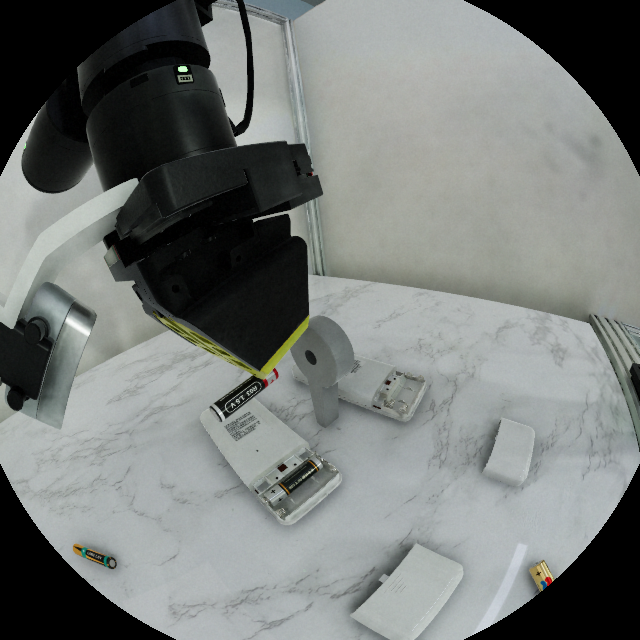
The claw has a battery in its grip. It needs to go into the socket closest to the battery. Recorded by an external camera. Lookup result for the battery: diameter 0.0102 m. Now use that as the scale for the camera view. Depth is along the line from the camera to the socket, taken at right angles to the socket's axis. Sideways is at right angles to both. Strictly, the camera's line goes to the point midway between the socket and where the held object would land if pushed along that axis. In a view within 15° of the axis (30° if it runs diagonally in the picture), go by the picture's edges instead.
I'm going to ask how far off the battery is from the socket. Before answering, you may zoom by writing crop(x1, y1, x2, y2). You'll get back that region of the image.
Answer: crop(200, 290, 360, 450)
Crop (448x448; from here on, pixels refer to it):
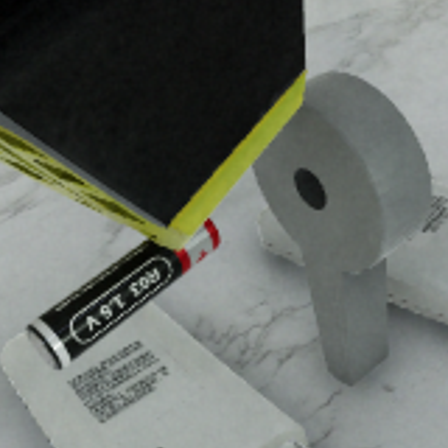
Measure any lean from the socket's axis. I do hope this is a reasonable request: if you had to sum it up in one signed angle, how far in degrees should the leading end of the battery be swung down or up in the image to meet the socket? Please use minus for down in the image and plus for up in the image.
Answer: -6.2°
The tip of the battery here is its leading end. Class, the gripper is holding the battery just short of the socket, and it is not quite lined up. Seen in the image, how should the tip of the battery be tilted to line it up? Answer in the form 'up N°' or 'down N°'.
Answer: down 6.2°
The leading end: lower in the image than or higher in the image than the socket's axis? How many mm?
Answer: 4.8 mm higher
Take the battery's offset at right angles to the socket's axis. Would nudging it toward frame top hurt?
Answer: Yes
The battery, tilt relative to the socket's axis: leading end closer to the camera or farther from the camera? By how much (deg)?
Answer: 7.9 deg farther
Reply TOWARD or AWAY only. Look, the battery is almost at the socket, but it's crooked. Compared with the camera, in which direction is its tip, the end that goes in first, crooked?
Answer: AWAY
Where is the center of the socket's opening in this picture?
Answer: (310, 189)
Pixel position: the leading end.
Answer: (207, 225)
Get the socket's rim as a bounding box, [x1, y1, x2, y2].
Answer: [294, 168, 326, 209]
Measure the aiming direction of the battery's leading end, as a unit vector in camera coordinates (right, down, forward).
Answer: [0.58, -0.40, 0.71]
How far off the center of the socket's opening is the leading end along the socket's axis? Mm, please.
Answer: 28.4 mm
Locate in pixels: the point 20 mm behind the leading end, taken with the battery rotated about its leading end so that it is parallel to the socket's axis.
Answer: (128, 270)
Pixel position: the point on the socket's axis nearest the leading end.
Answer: (213, 247)
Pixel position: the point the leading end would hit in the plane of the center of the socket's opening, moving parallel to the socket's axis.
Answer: (306, 167)
